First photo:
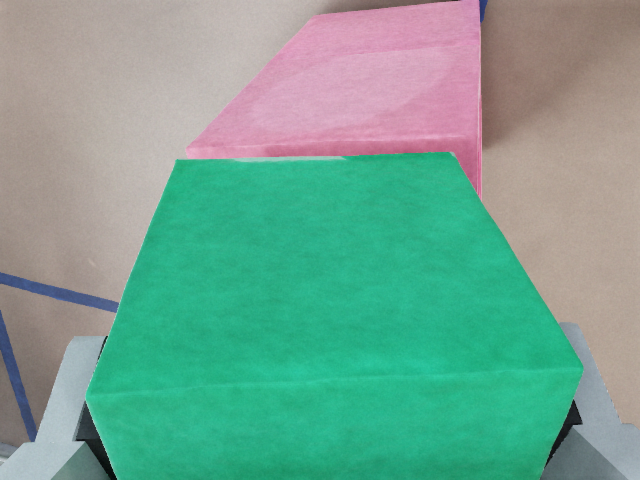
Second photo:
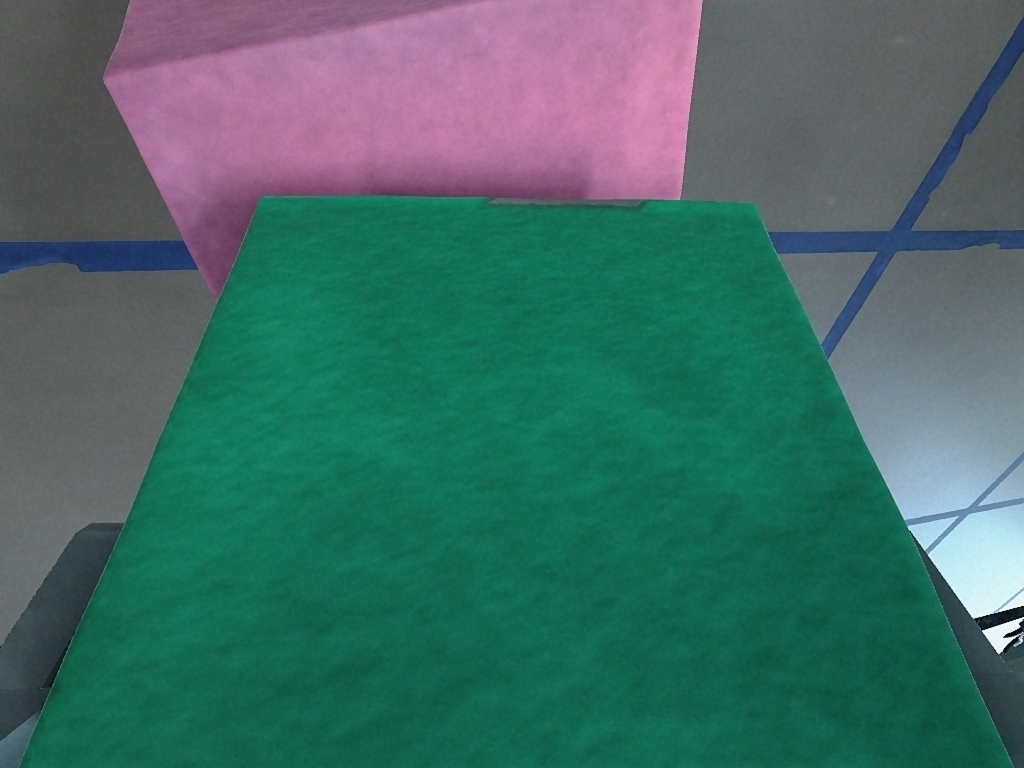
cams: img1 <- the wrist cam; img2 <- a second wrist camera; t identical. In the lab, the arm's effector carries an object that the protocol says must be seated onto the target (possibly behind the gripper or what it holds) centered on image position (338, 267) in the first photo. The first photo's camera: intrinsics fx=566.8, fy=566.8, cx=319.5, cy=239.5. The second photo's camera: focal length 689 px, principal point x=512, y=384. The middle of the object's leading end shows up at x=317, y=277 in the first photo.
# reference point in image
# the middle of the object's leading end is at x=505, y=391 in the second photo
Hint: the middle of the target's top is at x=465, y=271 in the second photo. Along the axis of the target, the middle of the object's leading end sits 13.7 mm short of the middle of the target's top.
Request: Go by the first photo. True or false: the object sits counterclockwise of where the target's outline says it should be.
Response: False.

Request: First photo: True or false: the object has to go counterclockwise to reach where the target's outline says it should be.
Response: True.

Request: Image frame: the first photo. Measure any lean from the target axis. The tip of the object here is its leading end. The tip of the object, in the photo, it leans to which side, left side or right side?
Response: left

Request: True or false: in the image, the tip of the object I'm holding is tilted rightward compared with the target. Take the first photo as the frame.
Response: False

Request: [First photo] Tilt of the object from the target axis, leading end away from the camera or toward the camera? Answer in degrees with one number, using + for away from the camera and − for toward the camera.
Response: 5

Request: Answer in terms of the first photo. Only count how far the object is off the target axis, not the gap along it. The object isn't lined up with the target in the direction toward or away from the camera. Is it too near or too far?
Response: Too near

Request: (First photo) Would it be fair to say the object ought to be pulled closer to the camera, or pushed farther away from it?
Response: pushed
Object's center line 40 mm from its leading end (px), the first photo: x=319, y=462
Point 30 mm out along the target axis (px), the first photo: x=304, y=370
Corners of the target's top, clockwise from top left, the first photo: x=181, y=146, x=478, y=135, x=476, y=373, x=244, y=356
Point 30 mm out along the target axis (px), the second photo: x=543, y=454
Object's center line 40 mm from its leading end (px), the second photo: x=526, y=764
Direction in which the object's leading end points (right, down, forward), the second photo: [-0.05, -0.72, 0.69]
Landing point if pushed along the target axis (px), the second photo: x=476, y=319
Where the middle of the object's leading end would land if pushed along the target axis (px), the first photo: x=332, y=237
